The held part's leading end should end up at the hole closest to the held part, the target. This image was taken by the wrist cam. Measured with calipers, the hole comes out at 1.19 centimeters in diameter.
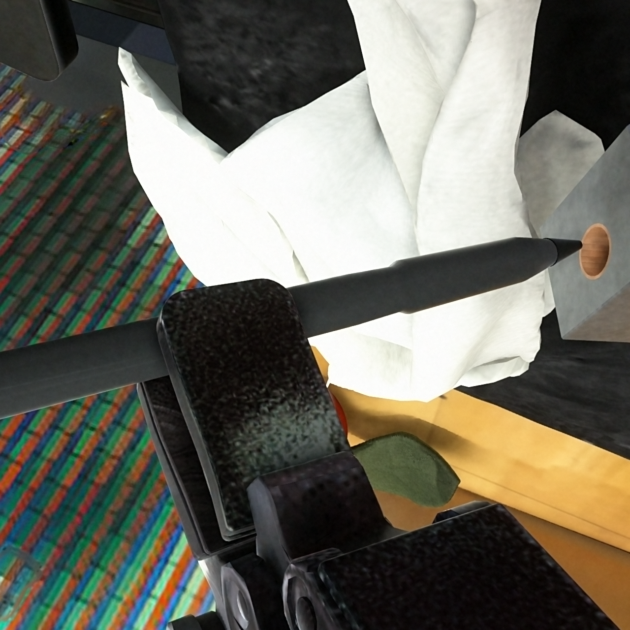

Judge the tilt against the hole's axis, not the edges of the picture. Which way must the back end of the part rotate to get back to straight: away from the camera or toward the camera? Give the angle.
Away from the camera, 18°
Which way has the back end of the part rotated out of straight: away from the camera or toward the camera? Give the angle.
Toward the camera, 18°
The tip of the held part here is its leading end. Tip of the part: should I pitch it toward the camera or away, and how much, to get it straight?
Toward, 18°
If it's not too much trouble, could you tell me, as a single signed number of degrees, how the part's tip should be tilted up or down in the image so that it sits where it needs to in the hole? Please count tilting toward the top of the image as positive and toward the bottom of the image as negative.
-13°
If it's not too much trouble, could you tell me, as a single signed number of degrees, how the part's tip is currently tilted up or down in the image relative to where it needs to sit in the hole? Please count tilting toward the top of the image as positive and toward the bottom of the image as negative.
+13°
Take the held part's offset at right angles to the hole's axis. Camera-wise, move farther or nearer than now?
Farther
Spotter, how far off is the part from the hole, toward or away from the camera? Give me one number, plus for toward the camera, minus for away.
+7 mm
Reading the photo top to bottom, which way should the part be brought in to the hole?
Toward the bottom
